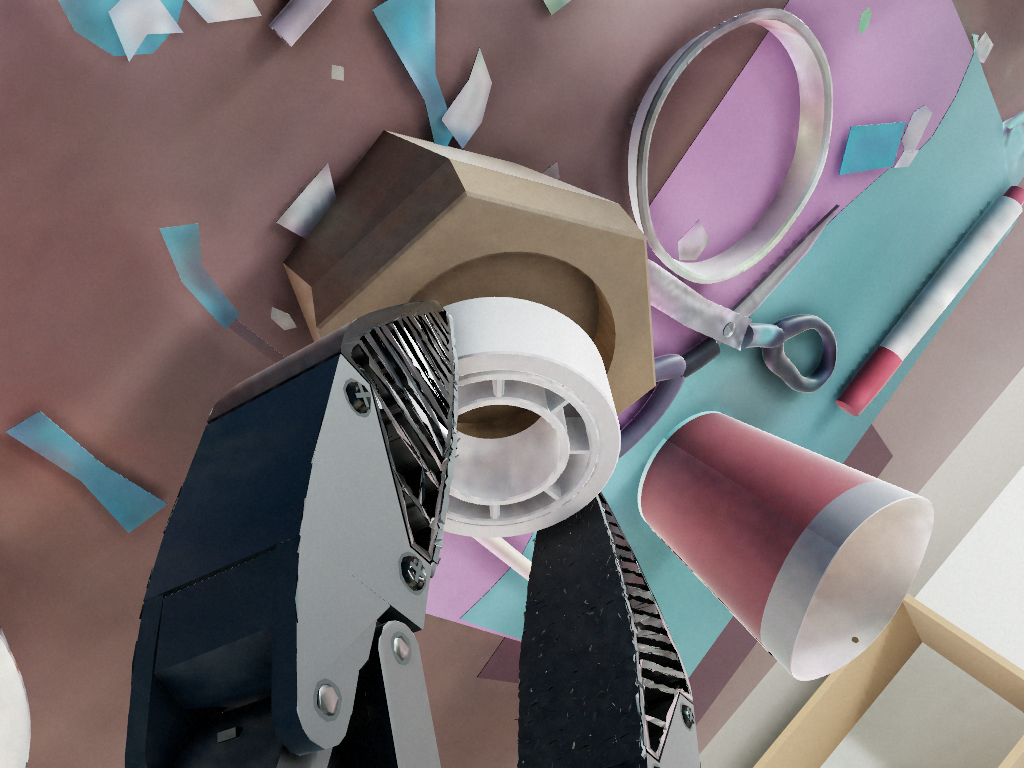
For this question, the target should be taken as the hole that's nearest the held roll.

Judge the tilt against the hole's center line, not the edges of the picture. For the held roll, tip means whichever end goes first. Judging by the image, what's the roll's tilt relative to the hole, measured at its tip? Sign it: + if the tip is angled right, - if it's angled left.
10.2°

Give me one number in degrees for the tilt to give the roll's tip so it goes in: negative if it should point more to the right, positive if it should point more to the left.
+10.2°
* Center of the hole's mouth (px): [501, 360]
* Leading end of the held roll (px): [492, 393]
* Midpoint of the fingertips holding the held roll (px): [503, 391]
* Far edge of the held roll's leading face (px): [524, 472]
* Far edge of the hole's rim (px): [534, 442]
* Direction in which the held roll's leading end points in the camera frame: [-0.07, -0.61, 0.79]
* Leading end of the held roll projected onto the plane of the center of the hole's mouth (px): [480, 363]
